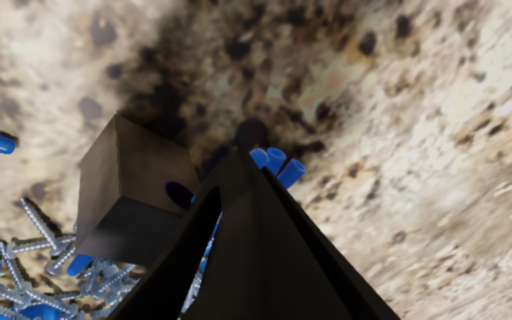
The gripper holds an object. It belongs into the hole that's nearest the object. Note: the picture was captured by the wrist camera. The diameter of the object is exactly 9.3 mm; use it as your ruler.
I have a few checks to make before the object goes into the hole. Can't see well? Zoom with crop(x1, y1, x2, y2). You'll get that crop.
crop(140, 100, 310, 270)
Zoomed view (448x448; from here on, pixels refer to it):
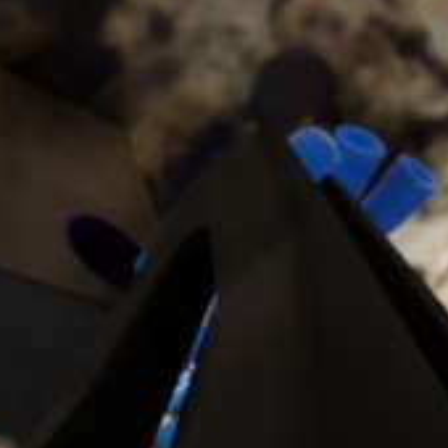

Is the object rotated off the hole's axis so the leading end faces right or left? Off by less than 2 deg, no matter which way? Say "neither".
left

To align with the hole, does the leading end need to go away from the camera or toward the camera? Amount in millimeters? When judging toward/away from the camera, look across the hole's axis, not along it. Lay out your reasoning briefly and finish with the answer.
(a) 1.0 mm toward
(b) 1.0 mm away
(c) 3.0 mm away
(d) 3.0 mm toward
Leading end at (164, 285), hole at (110, 251)
Gap along the axis ≈ 3.0 mm
Pushed straight in, it lands at (149, 301)
Its miss has a component of 12.0 px toward the camera
Scale that way ≈ 3.98 px/mm
Offset = 12.0 / 3.98 = 3.0 mm
Answer: c

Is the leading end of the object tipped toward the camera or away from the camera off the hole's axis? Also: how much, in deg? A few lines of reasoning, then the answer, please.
Leading end at (164, 285)
20 mm back along its center line: (278, 184)
If it were straight, that would be at (268, 171)
The difference has a component of 2.3 px toward the camera
At about 2.65 px/mm, that's 2.3 / 2.65 = 0.9 mm
Its rear end leans asin(0.9 / 20) = 3° that way, so its leading end points away from the camera
Answer: away, 3 deg

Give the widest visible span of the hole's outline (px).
99 px

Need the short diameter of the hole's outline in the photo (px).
49 px

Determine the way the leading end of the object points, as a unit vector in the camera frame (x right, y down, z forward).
[-0.71, 0.63, 0.30]

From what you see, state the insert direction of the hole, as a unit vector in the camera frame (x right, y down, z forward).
[-0.66, 0.71, 0.26]
